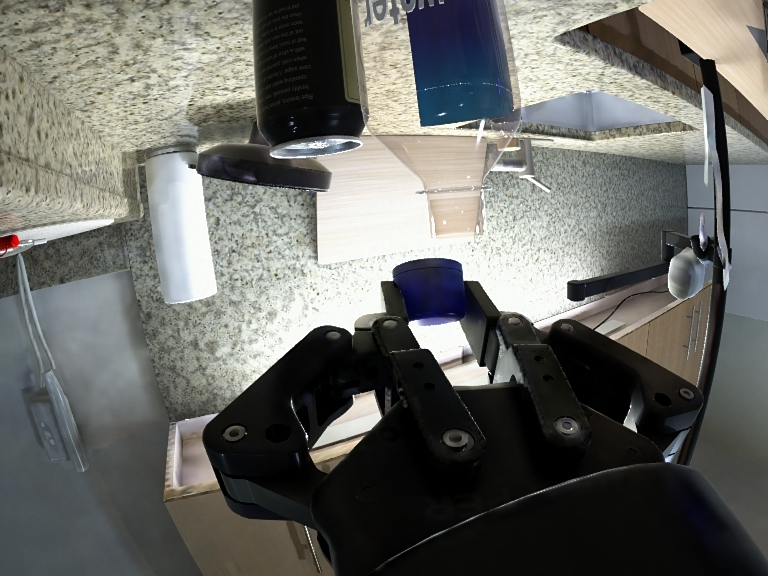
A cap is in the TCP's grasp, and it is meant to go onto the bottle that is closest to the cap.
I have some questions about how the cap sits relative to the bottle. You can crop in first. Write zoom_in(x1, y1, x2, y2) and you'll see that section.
zoom_in(340, 180, 560, 400)
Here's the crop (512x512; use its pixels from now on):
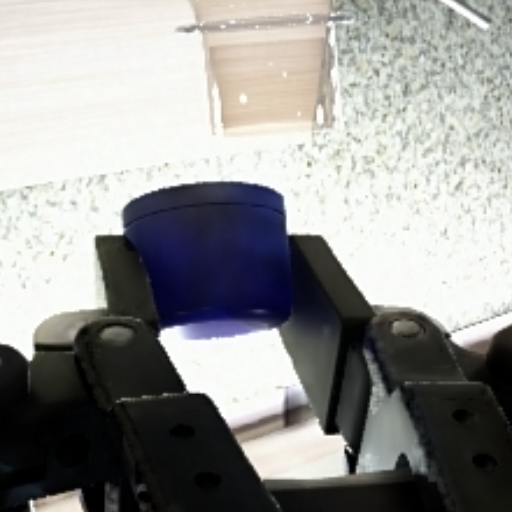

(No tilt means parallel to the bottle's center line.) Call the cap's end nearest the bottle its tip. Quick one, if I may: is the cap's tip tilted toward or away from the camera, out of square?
Away

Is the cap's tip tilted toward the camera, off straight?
No.

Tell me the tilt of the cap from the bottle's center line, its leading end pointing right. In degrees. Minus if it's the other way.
-1

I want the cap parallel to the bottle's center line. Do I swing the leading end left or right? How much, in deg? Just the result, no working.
Right, 1 degree

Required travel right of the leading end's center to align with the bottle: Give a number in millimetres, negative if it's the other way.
+14.2

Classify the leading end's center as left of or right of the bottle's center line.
Left
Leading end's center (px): (203, 206)
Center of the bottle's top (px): (273, 128)
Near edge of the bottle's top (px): (277, 135)
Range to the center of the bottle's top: 16.8 cm
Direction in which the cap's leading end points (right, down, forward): [-0.05, -0.97, 0.25]
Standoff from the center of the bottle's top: 13.6 mm
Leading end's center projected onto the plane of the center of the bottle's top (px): (197, 134)
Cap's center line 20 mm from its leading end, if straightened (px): (211, 309)
